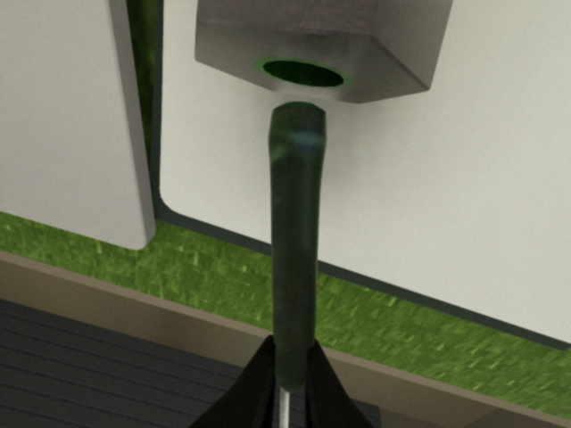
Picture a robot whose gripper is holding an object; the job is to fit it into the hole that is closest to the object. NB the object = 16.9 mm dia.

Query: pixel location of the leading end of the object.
[298, 105]

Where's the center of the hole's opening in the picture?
[303, 75]

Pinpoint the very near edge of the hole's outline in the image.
[305, 62]

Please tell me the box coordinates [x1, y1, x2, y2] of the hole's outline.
[263, 60, 344, 86]

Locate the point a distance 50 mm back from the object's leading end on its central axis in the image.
[294, 273]

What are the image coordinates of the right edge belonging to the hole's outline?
[343, 82]

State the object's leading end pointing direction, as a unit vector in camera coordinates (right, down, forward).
[0.02, -0.99, -0.13]

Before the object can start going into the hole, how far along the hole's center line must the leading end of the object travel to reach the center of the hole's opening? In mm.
6.7 mm

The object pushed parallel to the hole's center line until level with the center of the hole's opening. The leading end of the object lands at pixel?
[302, 80]

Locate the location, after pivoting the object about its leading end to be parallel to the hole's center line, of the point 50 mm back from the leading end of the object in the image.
[269, 267]

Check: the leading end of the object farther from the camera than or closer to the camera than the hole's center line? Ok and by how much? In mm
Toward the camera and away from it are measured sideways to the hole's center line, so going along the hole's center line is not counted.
farther, 5.4 mm

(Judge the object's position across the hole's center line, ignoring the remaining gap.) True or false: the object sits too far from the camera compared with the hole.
True

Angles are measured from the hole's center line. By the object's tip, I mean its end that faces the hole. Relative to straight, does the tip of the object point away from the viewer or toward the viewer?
away

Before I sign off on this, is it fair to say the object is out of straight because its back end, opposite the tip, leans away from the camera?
No

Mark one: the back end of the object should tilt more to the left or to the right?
left
